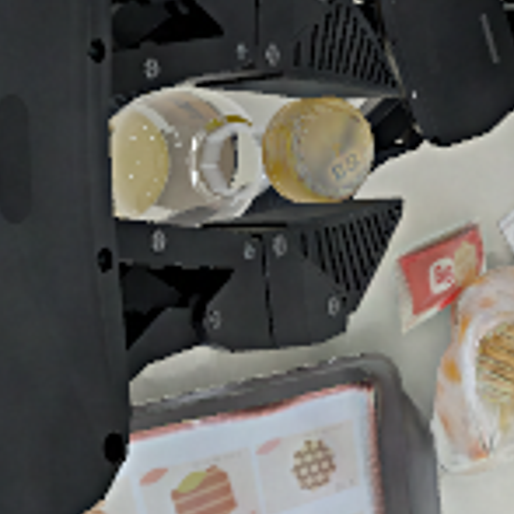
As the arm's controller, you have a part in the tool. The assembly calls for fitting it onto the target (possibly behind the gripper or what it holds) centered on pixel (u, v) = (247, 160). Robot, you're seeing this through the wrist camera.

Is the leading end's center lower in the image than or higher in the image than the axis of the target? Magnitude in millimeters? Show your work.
Leading end at (304, 150), target at (247, 160)
Gap along the axis ≈ 31.2 mm
Pushed straight on, it lands at (258, 153)
Its miss has a component of 6.7 px up in the image
Scale that way ≈ 3.03 px/mm
Offset = 6.7 / 3.03 = 2.2 mm
=> 2.2 mm higher

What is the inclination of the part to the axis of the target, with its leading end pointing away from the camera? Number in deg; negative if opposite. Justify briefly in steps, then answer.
Leading end at (304, 150)
10 mm back along its center line: (322, 150)
If it were straight, that would be at (320, 150)
The difference has a component of 1.2 px away from the camera
At about 2.87 px/mm, that's 1.2 / 2.87 = 0.4 mm
Its rear end leans asin(0.4 / 10) = 2° that way, so its leading end points toward the camera
=> -2
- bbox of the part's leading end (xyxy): [260, 99, 344, 202]
